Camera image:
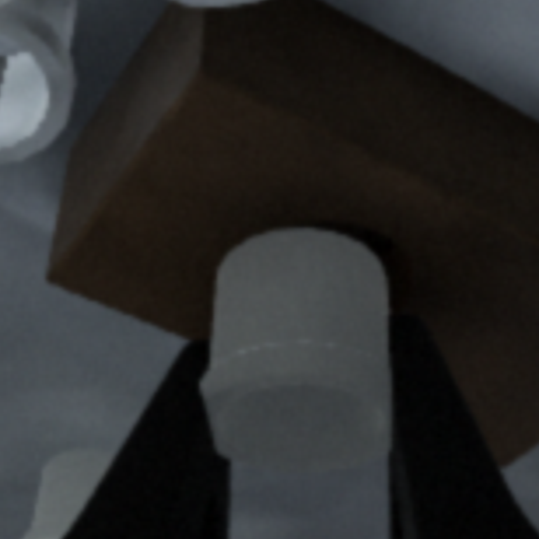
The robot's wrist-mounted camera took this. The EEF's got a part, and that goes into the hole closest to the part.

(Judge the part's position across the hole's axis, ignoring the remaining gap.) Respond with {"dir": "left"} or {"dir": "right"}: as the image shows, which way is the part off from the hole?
{"dir": "left"}
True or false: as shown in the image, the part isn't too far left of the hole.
False
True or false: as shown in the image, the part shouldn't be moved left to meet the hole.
True
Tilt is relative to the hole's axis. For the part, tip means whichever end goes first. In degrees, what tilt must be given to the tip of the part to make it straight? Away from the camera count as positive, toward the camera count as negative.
+7°
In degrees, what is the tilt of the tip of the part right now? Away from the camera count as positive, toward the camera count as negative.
-7°
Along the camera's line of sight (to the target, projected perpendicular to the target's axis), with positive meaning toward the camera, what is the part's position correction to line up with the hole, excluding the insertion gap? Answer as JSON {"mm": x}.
{"mm": -4}
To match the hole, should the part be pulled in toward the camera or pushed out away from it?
Pushed out
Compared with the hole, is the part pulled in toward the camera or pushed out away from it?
Pulled in
